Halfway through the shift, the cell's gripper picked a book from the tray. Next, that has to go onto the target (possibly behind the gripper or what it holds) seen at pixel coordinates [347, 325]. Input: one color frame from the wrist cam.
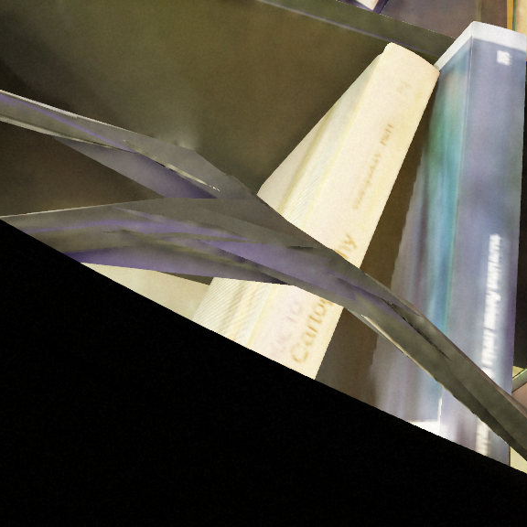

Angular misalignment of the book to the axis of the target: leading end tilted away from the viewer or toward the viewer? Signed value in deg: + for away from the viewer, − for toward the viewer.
1
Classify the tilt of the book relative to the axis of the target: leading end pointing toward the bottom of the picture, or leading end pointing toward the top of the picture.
down
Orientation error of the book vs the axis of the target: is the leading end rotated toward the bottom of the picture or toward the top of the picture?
down
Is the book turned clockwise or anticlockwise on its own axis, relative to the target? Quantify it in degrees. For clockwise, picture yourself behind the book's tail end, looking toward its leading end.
1° anticlockwise
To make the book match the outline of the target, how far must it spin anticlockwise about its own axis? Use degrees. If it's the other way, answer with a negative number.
-1
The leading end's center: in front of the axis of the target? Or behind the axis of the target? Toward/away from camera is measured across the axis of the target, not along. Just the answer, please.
behind
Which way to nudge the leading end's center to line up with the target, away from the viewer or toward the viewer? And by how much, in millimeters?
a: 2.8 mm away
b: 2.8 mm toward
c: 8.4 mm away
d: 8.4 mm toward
d
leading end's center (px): (268, 334)
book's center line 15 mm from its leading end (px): (243, 320)
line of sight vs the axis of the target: 69°
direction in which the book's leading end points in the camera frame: [0.86, 0.50, 0.09]
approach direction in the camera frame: [0.96, 0.26, 0.09]
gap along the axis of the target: 36.1 mm
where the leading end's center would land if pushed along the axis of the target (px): (335, 351)
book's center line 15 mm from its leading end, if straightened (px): (240, 327)
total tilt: 15°
